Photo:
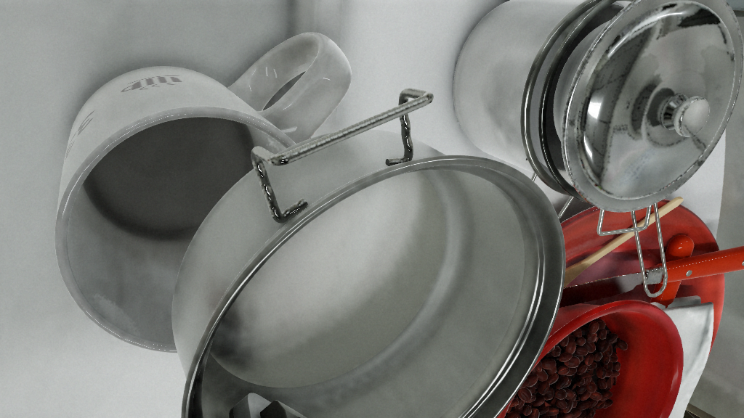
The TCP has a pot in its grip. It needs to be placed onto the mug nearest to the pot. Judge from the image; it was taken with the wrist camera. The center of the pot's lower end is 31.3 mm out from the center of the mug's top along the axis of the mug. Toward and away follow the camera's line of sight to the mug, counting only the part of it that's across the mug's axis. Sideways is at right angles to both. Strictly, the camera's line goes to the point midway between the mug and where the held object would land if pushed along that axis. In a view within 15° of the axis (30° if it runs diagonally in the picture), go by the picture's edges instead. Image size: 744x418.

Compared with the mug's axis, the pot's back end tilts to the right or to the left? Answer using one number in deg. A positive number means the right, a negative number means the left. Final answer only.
3
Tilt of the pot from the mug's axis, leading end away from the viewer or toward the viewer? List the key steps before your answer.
Leading end at [332, 275]
30 mm back along its center line: [387, 339]
If it were straight, that would be at [375, 331]
The difference has a component of 14.7 px away from the viewer
At about 3.25 px/mm, that's 14.7 / 3.25 = 4.5 mm
Its back end leans asin(4.5 / 30) = 9° that way, so its leading end points toward the viewer
Answer: Toward
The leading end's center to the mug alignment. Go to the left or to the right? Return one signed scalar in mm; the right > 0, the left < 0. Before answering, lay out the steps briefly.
Leading end at [332, 275], mug at [204, 240]
Gap along the axis ≈ 31.3 mm
Pushed straight on, it lands at [300, 233]
Its miss has a component of 86.6 px to the right
Scale that way ≈ 3.22 px/mm
Offset = 86.6 / 3.22 = 26.9 mm
Answer: -26.9
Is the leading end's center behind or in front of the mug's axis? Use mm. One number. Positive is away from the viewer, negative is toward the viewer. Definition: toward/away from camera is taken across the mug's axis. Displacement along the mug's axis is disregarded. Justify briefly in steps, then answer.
Leading end at [332, 275], mug at [204, 240]
Gap along the axis ≈ 31.3 mm
Pushed straight on, it lands at [300, 233]
Its miss has a component of 41.1 px away from the viewer
Scale that way ≈ 2.83 px/mm
Offset = 41.1 / 2.83 = 14.5 mm
Answer: 14.5
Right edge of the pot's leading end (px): [451, 198]
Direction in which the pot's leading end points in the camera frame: [-0.50, -0.43, 0.76]
